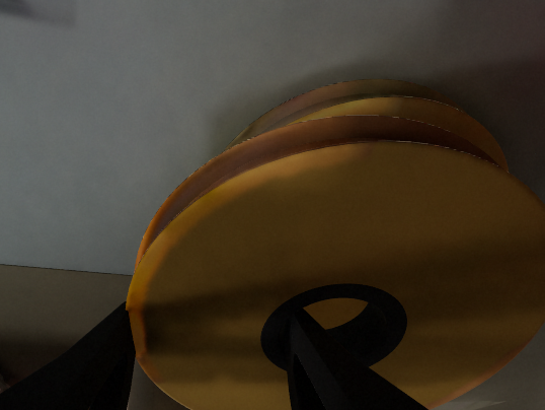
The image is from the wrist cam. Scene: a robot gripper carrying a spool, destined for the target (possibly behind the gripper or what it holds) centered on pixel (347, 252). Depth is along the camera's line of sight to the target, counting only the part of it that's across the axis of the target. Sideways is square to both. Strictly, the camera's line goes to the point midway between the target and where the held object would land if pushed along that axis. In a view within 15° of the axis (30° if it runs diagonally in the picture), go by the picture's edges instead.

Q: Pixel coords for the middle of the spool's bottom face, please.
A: (321, 297)
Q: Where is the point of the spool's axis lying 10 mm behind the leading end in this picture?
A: (328, 321)
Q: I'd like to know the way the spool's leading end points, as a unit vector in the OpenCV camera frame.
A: [-0.01, -0.61, 0.79]
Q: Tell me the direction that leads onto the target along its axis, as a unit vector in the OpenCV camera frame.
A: [-0.07, -0.68, 0.73]
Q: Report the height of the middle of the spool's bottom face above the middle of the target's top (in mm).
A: 27.4
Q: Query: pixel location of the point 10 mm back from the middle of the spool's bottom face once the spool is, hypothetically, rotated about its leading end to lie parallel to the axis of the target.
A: (329, 323)
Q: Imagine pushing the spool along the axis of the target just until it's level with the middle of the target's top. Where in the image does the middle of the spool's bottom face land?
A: (302, 241)
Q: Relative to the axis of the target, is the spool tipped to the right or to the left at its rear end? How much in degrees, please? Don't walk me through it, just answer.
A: 1.1° left
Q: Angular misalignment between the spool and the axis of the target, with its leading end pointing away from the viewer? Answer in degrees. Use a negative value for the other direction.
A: 6.6
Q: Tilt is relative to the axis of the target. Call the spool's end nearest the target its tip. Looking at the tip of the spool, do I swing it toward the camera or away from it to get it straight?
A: Toward
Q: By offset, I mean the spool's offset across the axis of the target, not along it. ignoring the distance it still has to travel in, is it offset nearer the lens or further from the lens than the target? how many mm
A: nearer the lens, 14.9 mm
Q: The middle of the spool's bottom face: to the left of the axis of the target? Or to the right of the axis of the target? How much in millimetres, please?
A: 14.2 mm left
